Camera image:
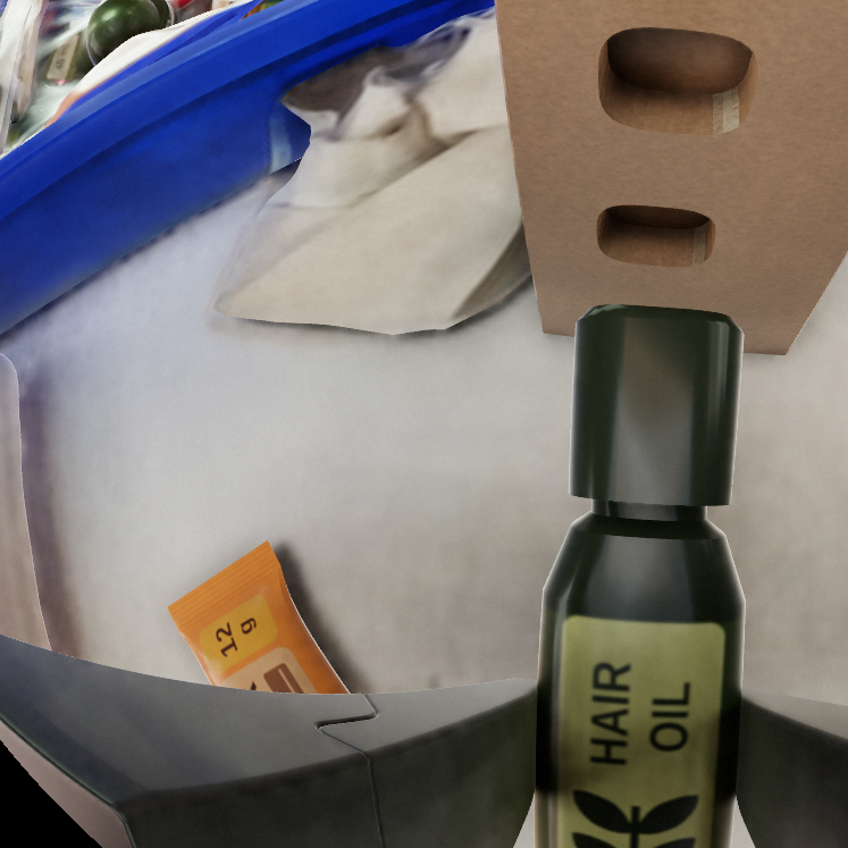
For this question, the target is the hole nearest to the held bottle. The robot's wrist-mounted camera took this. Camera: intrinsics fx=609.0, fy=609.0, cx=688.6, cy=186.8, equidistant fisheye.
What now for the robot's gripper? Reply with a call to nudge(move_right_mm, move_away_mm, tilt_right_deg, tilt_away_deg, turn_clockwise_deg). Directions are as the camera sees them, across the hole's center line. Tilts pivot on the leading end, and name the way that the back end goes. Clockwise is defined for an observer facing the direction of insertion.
nudge(-0.3, -12.0, 0, -14, 0)
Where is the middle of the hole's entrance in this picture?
x=676, y=85
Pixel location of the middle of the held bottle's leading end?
x=659, y=321
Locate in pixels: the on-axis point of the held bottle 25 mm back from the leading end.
x=649, y=499
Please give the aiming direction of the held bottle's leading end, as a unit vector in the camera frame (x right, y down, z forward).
[0.05, -0.90, 0.43]
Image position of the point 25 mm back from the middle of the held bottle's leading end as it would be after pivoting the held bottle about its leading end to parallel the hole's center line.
x=647, y=497
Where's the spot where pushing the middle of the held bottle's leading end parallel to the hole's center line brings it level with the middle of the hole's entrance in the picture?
x=673, y=136
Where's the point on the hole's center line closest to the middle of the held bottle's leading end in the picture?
x=661, y=277
